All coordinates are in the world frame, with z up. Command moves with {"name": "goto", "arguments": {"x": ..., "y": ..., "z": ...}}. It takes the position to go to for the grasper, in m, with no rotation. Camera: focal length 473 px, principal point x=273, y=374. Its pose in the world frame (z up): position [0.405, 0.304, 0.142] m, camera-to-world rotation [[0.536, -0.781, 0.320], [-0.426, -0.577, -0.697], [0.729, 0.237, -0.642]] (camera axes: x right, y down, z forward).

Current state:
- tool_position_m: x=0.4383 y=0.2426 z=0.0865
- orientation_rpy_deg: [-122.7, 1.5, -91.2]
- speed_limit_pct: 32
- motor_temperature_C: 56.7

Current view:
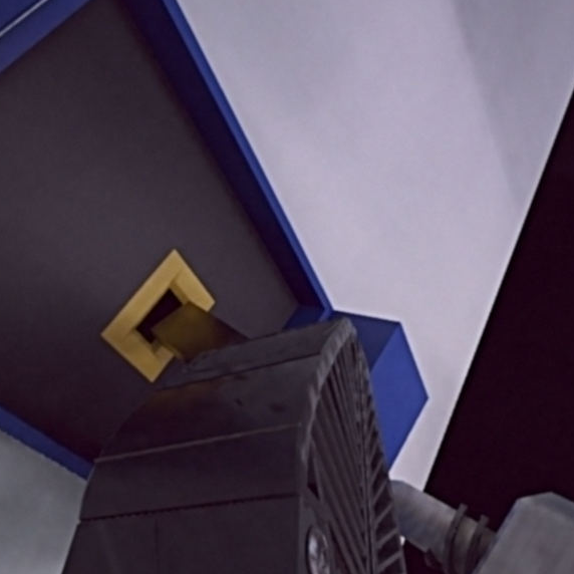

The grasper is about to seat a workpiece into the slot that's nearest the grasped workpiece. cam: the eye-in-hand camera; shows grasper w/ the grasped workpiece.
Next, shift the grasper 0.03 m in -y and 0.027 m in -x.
{"name": "goto", "arguments": {"x": 0.4113, "y": 0.2126, "z": 0.0865}}
